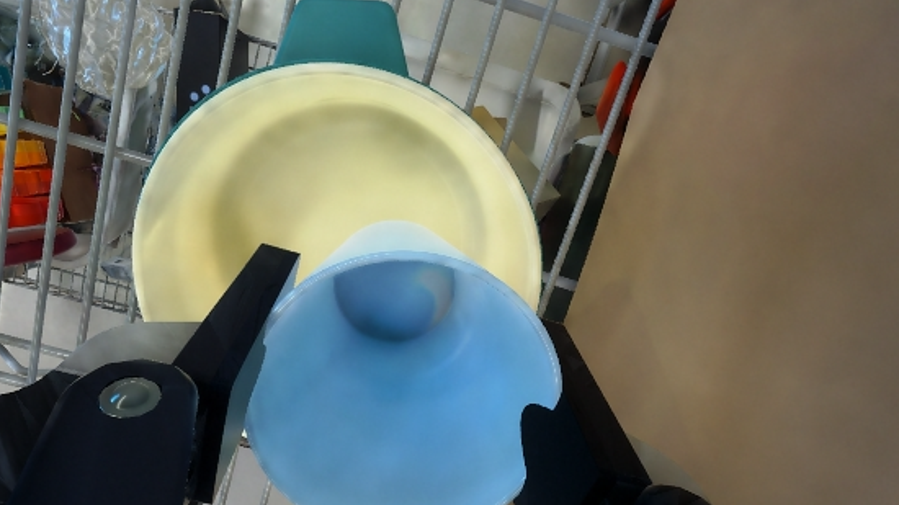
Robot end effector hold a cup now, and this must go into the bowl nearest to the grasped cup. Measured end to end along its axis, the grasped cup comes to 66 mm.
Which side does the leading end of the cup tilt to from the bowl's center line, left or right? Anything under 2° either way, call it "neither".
neither

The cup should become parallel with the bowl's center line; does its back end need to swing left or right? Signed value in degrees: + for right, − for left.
0

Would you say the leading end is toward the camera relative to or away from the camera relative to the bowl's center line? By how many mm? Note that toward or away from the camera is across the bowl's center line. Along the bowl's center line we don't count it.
Toward, 3.4 mm

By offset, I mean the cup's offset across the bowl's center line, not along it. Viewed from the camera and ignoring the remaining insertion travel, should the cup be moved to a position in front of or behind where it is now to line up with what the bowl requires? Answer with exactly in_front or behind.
behind

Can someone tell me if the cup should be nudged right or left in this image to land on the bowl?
It should be nudged left.

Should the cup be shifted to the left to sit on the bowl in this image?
Yes

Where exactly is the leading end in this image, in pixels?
(394, 283)

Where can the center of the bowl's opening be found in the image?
(337, 282)

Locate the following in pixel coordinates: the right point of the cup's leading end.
(457, 293)

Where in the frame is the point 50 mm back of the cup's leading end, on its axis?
(399, 359)

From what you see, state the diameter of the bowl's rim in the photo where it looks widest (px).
398 px

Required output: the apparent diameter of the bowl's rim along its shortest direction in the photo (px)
377 px

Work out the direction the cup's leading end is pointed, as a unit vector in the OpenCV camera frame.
[-0.01, -0.22, 0.97]

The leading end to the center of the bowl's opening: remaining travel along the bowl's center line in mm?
2.1 mm

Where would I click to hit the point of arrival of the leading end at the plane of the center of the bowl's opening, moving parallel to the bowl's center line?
(394, 281)
